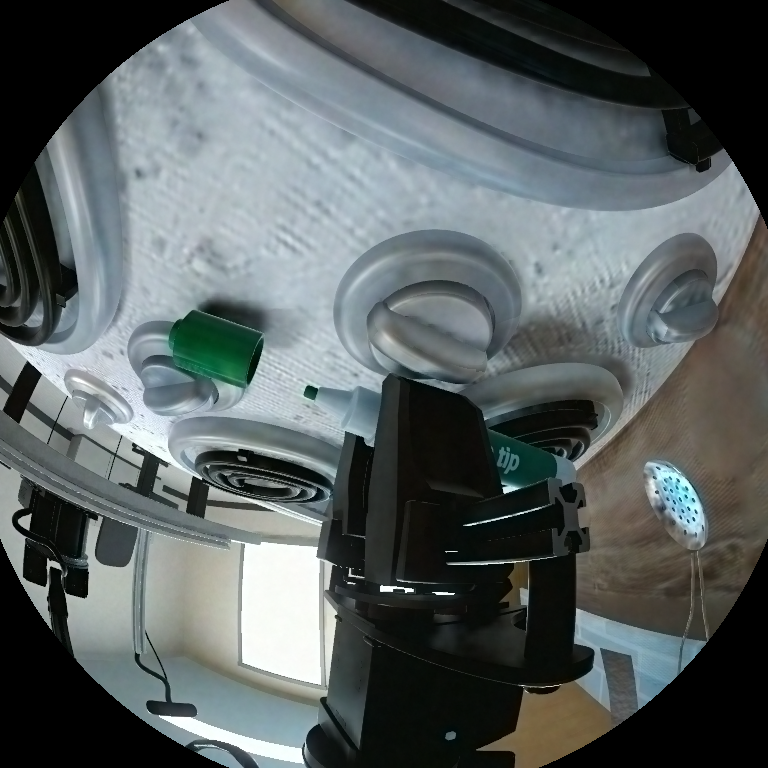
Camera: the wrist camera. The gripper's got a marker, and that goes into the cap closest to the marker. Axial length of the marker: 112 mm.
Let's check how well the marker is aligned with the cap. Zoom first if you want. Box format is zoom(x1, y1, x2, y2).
zoom(220, 320, 410, 510)
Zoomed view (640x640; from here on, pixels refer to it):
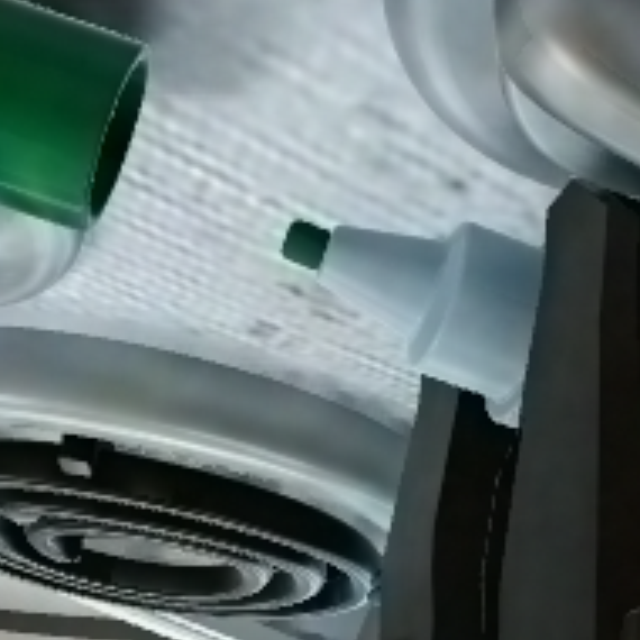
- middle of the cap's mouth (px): (118, 138)
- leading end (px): (285, 236)
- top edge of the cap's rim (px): (145, 61)
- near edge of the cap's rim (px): (106, 132)
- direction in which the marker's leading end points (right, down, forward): [-0.90, -0.36, -0.25]
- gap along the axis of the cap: 16.4 mm
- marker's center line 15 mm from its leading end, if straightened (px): (453, 289)
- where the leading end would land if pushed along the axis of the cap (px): (100, 175)

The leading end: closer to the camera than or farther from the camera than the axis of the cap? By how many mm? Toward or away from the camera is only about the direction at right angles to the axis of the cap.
closer, 3.3 mm

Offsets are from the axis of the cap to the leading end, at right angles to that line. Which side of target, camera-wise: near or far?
Near.

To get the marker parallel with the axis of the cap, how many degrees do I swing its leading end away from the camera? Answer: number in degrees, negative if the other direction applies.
-2
